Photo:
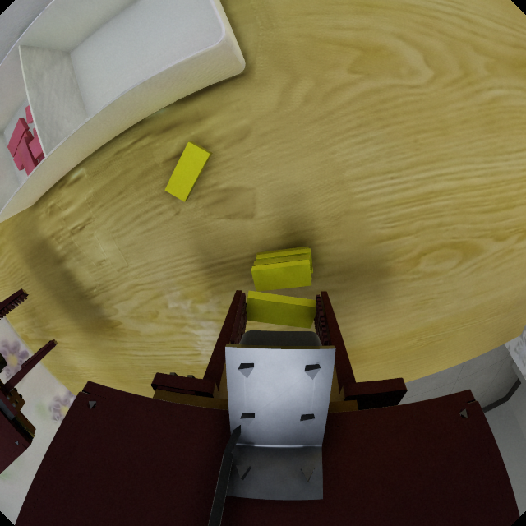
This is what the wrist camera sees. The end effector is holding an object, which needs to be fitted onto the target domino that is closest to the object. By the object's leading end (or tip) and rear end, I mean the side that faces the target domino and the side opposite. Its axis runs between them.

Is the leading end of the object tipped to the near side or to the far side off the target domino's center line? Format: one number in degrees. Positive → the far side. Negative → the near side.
-2
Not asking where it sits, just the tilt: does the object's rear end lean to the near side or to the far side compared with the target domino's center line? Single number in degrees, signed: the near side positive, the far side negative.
-2
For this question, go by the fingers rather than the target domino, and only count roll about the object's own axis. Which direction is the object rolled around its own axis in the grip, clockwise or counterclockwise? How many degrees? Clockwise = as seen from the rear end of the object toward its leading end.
Clockwise, 9°
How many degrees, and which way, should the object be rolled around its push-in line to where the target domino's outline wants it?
18° counterclockwise.
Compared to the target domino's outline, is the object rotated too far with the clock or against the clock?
with
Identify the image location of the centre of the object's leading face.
(280, 306)
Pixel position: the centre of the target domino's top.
(281, 278)
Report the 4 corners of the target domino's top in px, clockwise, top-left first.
(250, 270), (309, 263), (312, 285), (255, 292)
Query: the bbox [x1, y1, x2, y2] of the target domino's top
[250, 263, 312, 292]
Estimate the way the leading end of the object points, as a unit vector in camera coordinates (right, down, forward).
[0.07, -0.53, 0.85]
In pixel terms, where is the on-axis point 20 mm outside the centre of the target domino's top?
(281, 293)
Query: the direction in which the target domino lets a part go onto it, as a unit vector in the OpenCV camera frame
[0.08, -0.50, 0.87]
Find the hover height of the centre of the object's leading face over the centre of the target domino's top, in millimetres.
34 mm
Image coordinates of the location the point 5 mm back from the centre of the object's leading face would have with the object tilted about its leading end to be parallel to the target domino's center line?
(280, 311)
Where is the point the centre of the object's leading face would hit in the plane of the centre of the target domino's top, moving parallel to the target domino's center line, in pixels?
(281, 278)
